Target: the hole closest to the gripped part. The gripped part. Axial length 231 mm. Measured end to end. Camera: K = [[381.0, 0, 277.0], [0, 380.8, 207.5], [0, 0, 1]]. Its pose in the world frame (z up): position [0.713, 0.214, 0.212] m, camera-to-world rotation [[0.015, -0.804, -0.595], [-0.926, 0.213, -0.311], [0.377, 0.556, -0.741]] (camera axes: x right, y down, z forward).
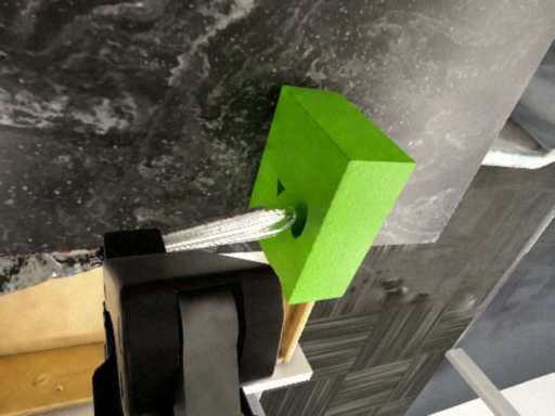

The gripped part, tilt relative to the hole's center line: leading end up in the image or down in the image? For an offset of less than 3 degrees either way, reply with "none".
Up

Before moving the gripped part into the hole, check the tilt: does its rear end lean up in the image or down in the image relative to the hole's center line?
Down

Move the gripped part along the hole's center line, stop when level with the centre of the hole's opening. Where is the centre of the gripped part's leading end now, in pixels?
(295, 215)

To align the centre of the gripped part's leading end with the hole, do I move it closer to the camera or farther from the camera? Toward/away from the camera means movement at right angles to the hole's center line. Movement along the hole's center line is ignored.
Closer

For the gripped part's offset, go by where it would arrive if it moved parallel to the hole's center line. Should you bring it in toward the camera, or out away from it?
In toward the camera

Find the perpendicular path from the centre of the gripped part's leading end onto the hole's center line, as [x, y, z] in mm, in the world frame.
[0.3, -0.1, 4.3]

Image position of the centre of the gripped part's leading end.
(294, 215)

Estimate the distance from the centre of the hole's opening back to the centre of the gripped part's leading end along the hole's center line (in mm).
0.5

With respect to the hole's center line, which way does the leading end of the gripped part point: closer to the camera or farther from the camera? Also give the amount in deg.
8 degrees farther

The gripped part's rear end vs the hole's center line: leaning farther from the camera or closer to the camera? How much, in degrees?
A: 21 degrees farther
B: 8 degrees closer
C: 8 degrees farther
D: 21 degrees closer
B

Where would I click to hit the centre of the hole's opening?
(299, 219)

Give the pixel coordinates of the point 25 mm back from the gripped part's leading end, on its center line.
(256, 222)

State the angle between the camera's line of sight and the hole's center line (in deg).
61

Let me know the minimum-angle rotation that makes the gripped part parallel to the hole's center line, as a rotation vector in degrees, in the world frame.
[-10, 2, -1]

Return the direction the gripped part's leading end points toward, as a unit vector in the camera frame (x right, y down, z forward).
[0.81, -0.13, 0.57]
